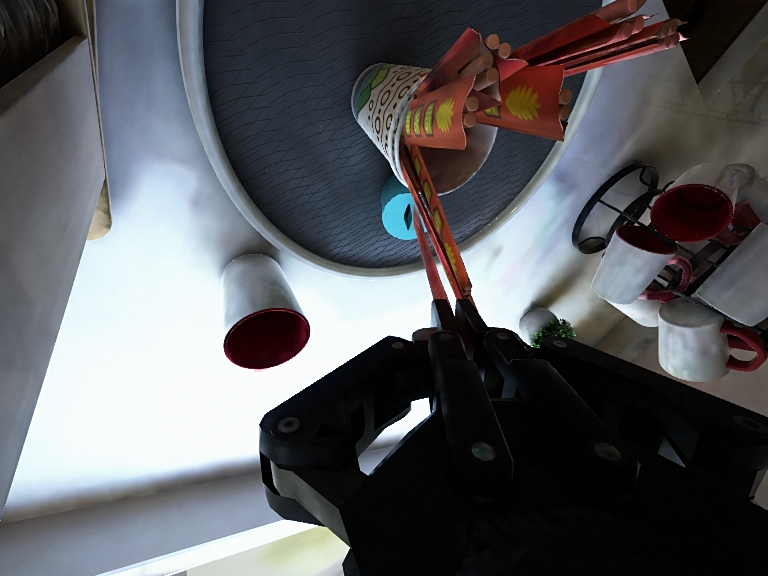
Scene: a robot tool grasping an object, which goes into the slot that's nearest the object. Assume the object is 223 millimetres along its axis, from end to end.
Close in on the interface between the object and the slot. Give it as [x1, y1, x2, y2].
[380, 180, 480, 280]
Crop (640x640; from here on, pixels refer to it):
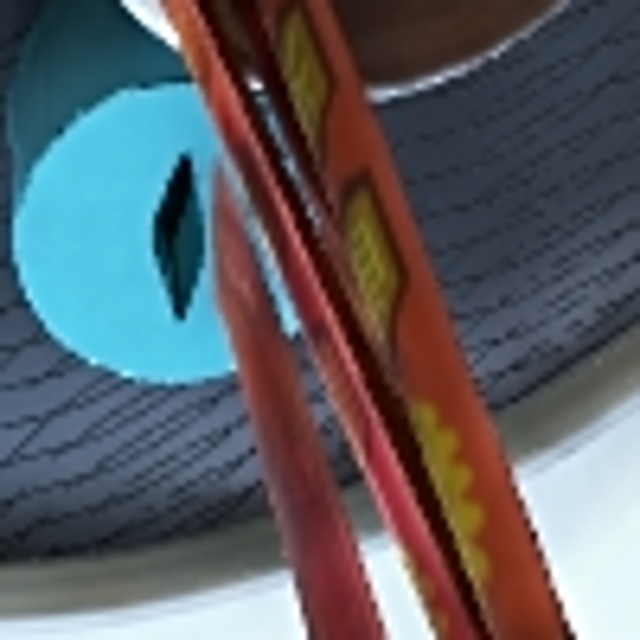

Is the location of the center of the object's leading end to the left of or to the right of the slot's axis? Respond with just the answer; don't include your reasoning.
right

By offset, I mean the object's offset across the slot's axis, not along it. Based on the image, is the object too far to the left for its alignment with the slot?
No

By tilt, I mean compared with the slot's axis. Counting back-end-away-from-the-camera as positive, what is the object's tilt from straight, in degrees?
-9 degrees

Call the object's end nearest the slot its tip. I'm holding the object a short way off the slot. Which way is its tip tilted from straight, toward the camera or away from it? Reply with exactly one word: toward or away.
away

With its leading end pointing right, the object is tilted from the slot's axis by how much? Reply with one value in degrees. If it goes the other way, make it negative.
-2

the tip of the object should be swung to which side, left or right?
right

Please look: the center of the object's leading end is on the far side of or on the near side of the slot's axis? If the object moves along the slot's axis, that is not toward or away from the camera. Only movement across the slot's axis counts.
near side

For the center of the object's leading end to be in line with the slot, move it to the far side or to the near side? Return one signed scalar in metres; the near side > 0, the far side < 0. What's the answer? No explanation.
-0.0030

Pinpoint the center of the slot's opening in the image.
[178, 239]

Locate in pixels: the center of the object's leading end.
[213, 228]

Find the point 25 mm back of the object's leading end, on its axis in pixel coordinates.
[228, 277]

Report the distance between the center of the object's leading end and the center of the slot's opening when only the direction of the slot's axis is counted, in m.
0.0046 m

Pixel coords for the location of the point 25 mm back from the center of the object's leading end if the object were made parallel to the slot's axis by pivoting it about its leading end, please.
[225, 301]

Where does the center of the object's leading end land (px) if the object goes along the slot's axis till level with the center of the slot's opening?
[211, 216]
